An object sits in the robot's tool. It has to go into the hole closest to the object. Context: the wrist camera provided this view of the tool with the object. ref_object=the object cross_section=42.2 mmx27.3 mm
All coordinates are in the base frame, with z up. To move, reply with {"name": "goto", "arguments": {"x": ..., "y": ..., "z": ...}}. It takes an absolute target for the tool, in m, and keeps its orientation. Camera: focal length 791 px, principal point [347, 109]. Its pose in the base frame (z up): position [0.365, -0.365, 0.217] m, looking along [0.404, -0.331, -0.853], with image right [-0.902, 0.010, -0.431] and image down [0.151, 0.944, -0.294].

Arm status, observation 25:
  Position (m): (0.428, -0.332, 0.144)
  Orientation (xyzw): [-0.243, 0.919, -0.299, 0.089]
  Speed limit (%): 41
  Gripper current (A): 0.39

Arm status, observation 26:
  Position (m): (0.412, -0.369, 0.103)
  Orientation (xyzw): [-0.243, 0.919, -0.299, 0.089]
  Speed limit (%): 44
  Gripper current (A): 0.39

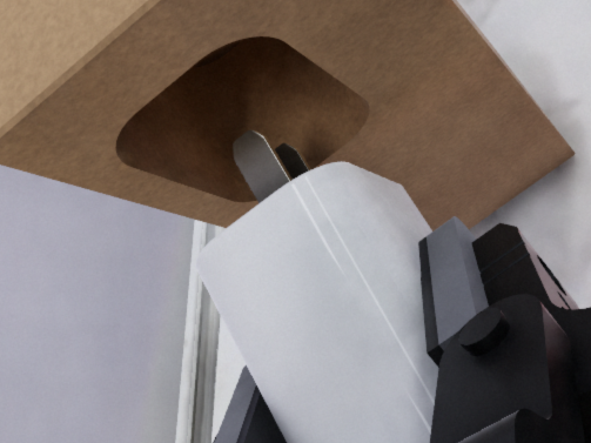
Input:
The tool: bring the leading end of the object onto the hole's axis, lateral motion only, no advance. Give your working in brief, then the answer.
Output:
Now at (0.412, -0.369, 0.103)
Move by (-0.001, 0.000, 0.002)
x: 0.412 - 0.001 = 0.411
y: -0.369 + 0.000 = -0.369
z: 0.103 + 0.002 = 0.105
Answer: {"name": "goto", "arguments": {"x": 0.411, "y": -0.369, "z": 0.105}}
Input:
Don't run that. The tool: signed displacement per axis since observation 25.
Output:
(-0.016, -0.037, -0.041)
